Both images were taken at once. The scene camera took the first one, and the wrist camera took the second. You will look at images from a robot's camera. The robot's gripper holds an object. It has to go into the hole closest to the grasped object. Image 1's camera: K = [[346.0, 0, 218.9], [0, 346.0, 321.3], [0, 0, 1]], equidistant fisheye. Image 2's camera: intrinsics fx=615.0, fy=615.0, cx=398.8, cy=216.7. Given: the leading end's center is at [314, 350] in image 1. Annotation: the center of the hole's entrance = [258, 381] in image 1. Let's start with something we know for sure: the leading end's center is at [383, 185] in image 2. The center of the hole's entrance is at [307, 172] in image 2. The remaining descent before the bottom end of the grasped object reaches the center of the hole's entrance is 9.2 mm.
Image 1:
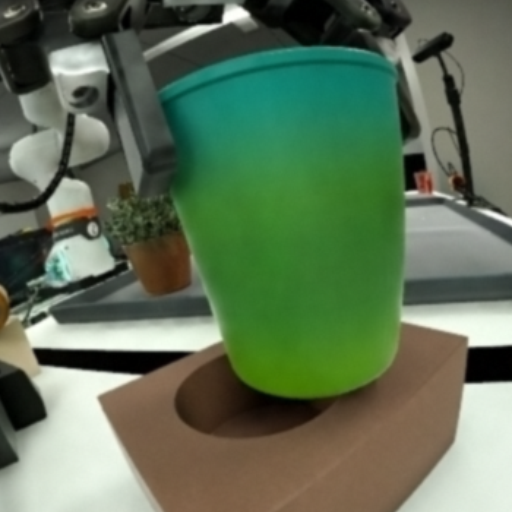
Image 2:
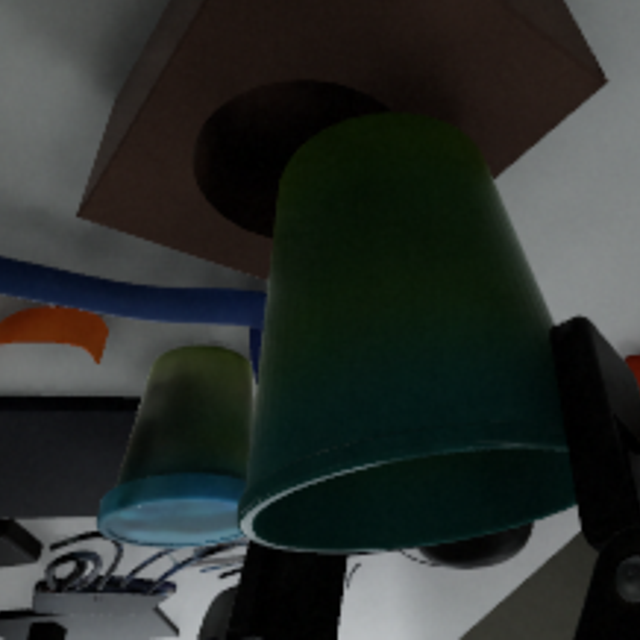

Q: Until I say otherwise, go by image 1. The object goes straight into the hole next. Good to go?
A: No. Swing the object's rear end 4° to the far side, pivoting on its leading end. Shift the object 0.0193 m left and 0.0027 m to the far side. Then guide it straight in.
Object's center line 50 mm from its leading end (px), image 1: [289, 185]
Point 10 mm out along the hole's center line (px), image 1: [253, 354]
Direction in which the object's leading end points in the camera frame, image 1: [0.22, 0.89, 0.39]
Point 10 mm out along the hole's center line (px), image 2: [308, 199]
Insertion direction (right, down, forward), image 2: [-0.10, -0.74, 0.66]
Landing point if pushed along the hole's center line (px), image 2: [380, 160]
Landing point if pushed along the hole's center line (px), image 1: [317, 375]
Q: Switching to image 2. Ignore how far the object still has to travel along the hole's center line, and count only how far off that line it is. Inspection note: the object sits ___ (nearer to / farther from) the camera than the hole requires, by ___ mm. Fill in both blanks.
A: Nearer to, 2.7 mm
